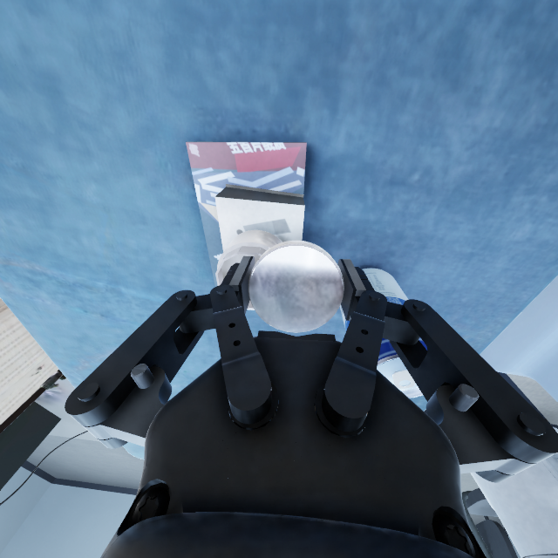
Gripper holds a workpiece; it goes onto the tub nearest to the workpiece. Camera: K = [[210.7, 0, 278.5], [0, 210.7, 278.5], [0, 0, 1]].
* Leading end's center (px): (295, 284)
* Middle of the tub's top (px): (250, 283)
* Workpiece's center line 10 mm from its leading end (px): (295, 289)
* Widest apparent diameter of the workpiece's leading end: 88 px
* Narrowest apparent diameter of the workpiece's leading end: 83 px
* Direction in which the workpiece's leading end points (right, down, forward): [0.07, -0.30, 0.95]
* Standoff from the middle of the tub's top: 10 mm
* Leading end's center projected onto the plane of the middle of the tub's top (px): (295, 276)
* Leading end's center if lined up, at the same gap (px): (247, 291)
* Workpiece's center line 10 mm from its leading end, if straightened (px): (294, 293)

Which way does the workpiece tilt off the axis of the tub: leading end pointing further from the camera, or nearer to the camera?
Further

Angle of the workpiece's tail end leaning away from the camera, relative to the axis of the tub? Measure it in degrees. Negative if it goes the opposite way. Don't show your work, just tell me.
-15

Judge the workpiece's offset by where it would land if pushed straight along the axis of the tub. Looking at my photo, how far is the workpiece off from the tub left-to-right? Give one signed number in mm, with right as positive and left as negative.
+31 mm

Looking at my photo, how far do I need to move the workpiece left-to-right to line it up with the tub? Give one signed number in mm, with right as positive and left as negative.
-31 mm

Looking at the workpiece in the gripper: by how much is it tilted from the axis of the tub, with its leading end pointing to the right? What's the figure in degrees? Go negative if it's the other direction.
+2

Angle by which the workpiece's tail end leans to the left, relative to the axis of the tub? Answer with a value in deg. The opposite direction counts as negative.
+2

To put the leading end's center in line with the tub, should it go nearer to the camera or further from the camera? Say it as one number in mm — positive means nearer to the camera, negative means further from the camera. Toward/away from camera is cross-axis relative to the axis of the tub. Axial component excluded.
-14

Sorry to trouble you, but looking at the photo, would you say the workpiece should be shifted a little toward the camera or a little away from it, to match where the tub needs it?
away
